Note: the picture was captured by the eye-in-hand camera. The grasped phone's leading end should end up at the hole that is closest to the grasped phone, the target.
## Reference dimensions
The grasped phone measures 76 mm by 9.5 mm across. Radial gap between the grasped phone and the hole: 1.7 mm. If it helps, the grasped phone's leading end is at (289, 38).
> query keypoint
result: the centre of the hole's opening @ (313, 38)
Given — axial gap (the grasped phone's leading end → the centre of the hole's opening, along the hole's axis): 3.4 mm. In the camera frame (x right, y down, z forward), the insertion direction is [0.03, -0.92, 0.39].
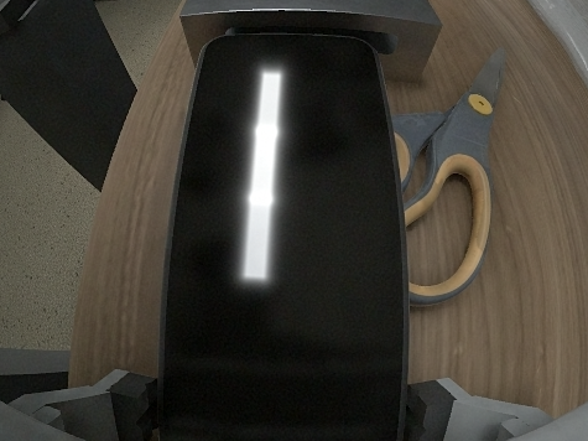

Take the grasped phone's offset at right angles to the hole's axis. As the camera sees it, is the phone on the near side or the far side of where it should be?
the near side
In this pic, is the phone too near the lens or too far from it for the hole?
Too near
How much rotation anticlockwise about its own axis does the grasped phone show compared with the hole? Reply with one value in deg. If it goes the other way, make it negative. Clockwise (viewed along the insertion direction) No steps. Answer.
-0.4
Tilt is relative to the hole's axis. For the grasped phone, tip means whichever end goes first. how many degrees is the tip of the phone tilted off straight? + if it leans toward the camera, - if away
+4.6°
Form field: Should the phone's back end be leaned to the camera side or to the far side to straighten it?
The back end should be leaned 4.6° to the camera side.
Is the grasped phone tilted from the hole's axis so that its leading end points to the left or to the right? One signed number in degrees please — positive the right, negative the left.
0.5
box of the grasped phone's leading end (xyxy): [217, 31, 359, 47]
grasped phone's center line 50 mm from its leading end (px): (288, 132)
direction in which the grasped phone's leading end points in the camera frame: [0.03, -0.95, 0.32]
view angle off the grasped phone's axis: 40.9°
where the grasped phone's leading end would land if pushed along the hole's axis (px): (289, 33)
